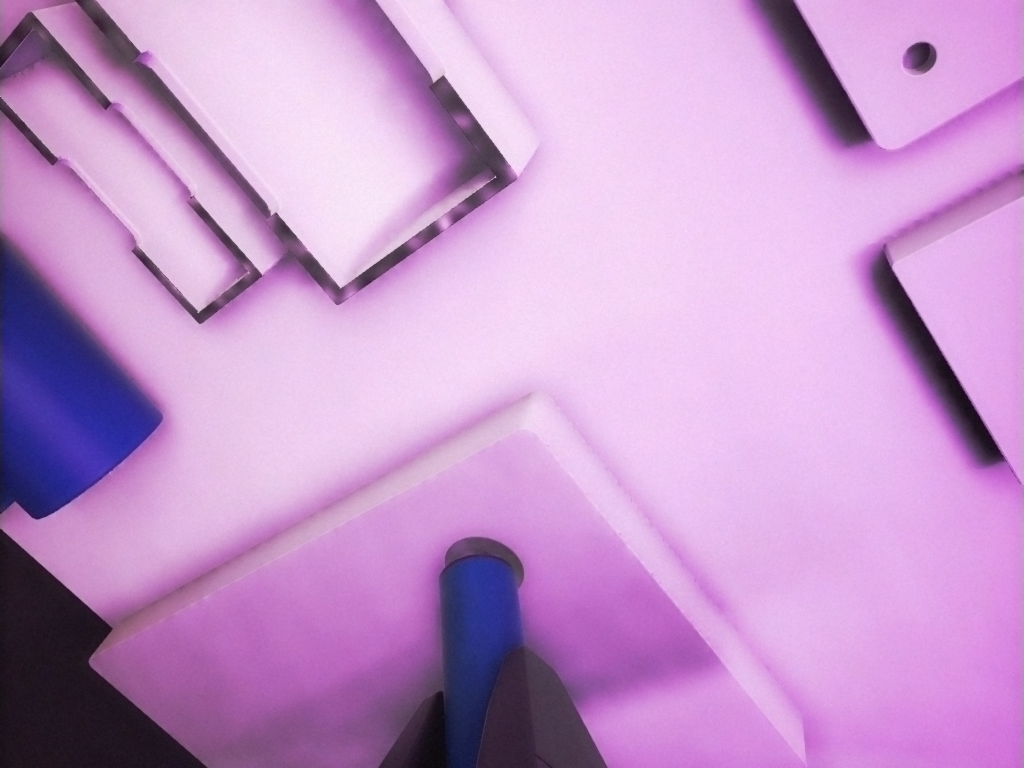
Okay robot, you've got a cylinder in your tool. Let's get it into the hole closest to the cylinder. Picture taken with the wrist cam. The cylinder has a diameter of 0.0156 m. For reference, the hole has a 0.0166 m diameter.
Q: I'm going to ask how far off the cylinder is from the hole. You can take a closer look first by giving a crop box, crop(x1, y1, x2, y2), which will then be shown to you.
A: crop(290, 438, 620, 768)
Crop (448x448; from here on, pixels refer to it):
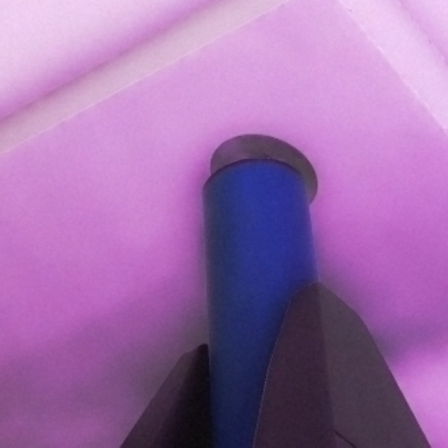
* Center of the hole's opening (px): (263, 177)
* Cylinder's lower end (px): (254, 190)
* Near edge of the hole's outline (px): (276, 139)
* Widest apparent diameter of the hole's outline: 109 px
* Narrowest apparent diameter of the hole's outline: 79 px
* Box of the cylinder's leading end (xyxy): [201, 155, 306, 224]
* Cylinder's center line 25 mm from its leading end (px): (267, 340)
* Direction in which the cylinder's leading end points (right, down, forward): [-0.10, -0.61, 0.79]
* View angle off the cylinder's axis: 50.6°
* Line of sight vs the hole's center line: 45.2°
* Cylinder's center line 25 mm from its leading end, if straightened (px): (207, 323)
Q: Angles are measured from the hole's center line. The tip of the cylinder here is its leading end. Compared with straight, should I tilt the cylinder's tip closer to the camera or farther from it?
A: Farther from the camera.
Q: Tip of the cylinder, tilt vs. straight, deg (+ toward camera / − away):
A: 2.0°
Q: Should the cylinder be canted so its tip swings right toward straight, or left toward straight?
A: Right
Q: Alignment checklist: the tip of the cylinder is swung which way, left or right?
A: left
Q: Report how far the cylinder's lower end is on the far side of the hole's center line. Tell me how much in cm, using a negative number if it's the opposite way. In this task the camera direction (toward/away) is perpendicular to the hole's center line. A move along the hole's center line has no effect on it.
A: -0.3
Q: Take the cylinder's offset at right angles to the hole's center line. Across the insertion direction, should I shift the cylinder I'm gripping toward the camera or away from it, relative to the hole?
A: I should shift it away from the camera.
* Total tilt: 19.1°
